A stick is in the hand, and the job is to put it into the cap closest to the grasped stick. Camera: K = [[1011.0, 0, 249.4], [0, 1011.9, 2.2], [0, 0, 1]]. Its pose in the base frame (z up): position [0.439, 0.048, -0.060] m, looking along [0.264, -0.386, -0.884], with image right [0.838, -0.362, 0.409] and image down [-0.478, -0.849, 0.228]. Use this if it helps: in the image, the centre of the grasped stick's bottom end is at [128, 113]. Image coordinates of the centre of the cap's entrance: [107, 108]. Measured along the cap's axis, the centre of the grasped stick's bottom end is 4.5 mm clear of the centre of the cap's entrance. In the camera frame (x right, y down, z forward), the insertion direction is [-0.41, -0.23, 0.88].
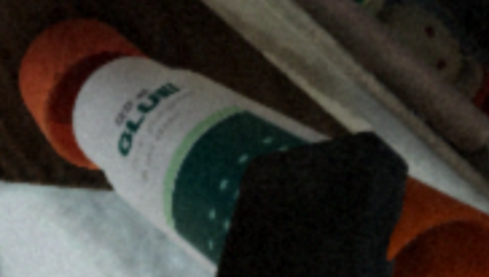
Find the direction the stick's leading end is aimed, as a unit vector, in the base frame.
[-0.10, -0.04, -0.99]
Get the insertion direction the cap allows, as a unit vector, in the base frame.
[0.00, 0.00, -1.00]
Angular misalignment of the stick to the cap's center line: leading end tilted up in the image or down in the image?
down
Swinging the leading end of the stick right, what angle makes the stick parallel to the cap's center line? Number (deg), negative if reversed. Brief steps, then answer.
Leading end at [128, 113]
30 mm back along its center line: [193, 155]
If it were straight, that would be at [180, 169]
The difference has a component of 12.9 px right
At about 5.45 px/mm, that's 12.9 / 5.45 = 2.4 mm
Its back end leans asin(2.4 / 30) = 5° that way, so its leading end points left
=> 5
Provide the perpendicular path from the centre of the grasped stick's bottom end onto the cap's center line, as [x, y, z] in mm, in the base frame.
[-2.8, 1.4, 0.0]
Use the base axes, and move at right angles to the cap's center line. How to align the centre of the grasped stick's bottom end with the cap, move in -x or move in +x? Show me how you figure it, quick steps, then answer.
Move right ≈ -3.1 mm, along [0.92, -0.40, 0.00]
Move down in the image ≈ -0.2 mm, along [-0.40, -0.92, 0.00]
x: -3.1 × 0.92 + -0.2 × -0.4 = -2.8 mm
=> -x
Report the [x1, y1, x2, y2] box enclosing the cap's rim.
[49, 51, 162, 163]
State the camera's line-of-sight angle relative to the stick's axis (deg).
27°
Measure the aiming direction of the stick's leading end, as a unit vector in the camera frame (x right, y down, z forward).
[-0.48, -0.15, 0.87]
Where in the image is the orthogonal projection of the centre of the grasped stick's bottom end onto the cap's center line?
[113, 115]
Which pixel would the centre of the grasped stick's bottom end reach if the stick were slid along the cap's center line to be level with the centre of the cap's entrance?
[122, 106]
